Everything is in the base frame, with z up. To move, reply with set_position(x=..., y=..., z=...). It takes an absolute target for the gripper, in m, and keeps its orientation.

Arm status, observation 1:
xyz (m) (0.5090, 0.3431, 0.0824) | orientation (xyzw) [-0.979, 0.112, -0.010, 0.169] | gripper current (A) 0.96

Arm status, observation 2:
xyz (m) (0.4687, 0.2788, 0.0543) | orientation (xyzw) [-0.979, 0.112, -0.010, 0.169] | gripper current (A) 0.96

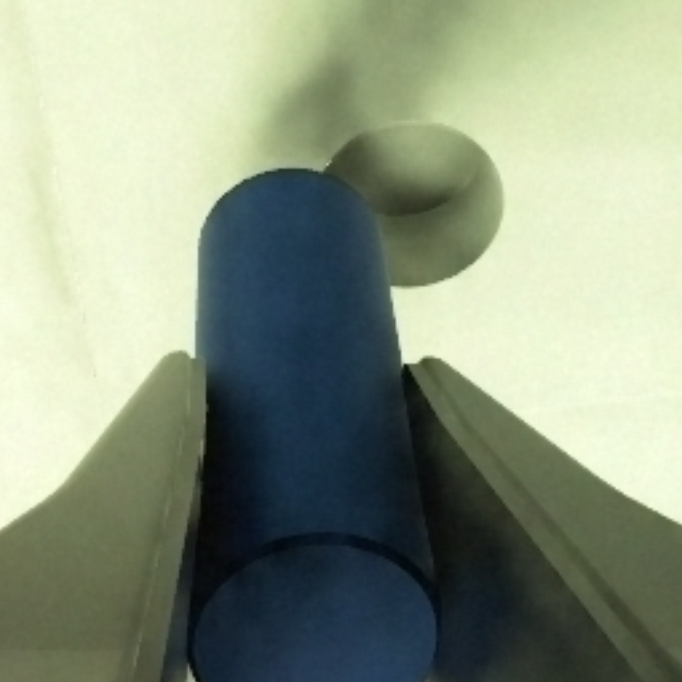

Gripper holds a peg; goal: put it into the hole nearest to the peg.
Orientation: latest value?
[-0.979, 0.112, -0.010, 0.169]
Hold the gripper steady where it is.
set_position(x=0.4687, y=0.2788, z=0.0543)
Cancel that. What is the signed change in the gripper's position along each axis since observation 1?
(-0.0403, -0.0643, -0.0281)
